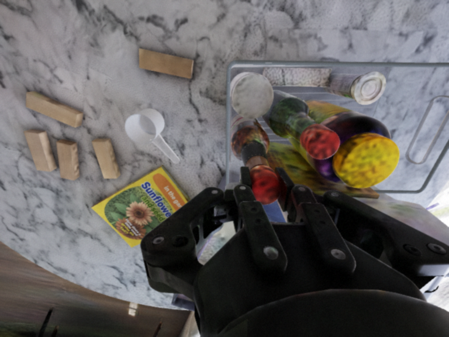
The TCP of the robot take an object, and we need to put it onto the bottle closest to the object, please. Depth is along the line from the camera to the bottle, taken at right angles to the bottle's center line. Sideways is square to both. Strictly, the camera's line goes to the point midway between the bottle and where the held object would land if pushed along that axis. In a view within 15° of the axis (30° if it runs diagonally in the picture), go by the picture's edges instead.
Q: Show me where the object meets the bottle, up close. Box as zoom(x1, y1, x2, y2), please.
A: zoom(200, 120, 300, 220)
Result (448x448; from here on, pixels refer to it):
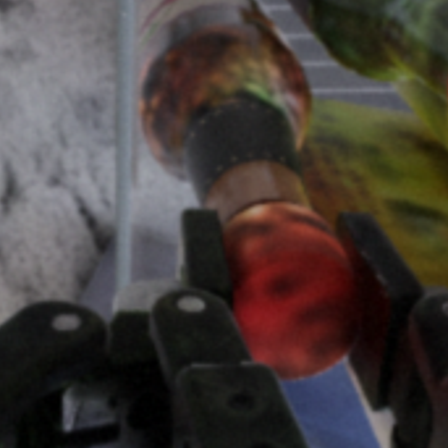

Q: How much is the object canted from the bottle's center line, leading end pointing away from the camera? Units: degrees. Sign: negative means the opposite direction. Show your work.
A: If it were straight, the object would be seen about 32° from end-on
It's seen about 28° from end-on
Its back end leans 32 - 28 = 4° toward the camera, so its leading end points away from the camera
So: +4

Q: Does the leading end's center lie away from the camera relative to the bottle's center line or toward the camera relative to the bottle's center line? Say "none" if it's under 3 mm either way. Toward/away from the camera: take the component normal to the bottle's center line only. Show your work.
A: Leading end at (273,263), bottle at (269,246)
Gap along the axis ≈ 6.4 mm
Pushed straight on, it lands at (268,247)
Its miss has a component of 0.6 px away from the camera
Scale that way ≈ 4.3 px/mm
Offset = 0.6 / 4.3 = 0.1 mm
So: none
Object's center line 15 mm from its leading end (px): (287,301)
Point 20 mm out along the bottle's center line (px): (287,301)
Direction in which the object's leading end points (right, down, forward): [0.02, -0.40, 0.92]
